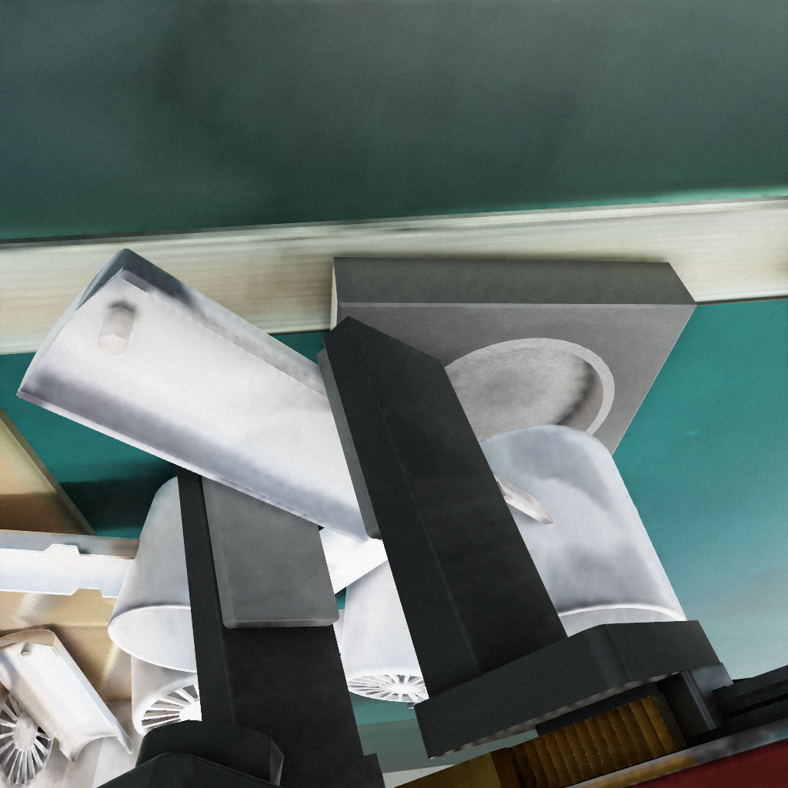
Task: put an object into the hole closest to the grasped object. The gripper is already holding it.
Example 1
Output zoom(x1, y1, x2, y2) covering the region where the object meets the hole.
zoom(350, 180, 770, 600)
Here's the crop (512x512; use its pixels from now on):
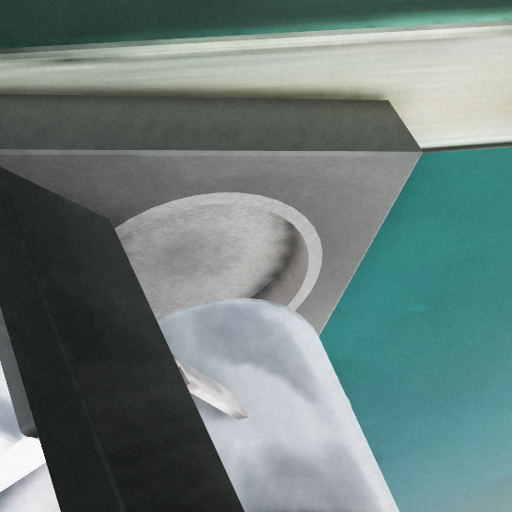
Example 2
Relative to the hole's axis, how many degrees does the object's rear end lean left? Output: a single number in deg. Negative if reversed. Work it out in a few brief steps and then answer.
Leading end at (206, 367)
30 mm back along its center line: (239, 477)
If it were straight, that would be at (239, 478)
The difference has a component of 0.6 px right
At about 4.53 px/mm, that's 0.6 / 4.53 = 0.1 mm
Its rear end leans asin(0.1 / 30) = 0° that way
Answer: 0
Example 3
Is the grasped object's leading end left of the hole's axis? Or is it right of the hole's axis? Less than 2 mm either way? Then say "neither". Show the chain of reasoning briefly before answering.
Leading end at (206, 367), hole at (195, 287)
Gap along the axis ≈ 22.4 mm
Pushed straight in, it lands at (185, 298)
Its miss has a component of 12.5 px left
Scale that way ≈ 3.81 px/mm
Offset = 12.5 / 3.81 = 3.3 mm
Answer: Left
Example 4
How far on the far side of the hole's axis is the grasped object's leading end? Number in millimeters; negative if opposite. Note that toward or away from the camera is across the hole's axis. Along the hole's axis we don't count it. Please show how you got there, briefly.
Leading end at (206, 367), hole at (195, 287)
Gap along the axis ≈ 22.4 mm
Pushed straight in, it lands at (185, 298)
Its miss has a component of 8.3 px farther from the camera
Scale that way ≈ 2.31 px/mm
Offset = 8.3 / 2.31 = 3.6 mm
Answer: 3.6
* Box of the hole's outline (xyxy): [82, 203, 308, 354]
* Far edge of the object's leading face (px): (223, 420)
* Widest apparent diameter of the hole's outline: 232 px
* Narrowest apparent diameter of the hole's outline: 142 px
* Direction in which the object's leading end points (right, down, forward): [-0.12, -0.72, 0.68]
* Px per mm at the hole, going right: 3.8
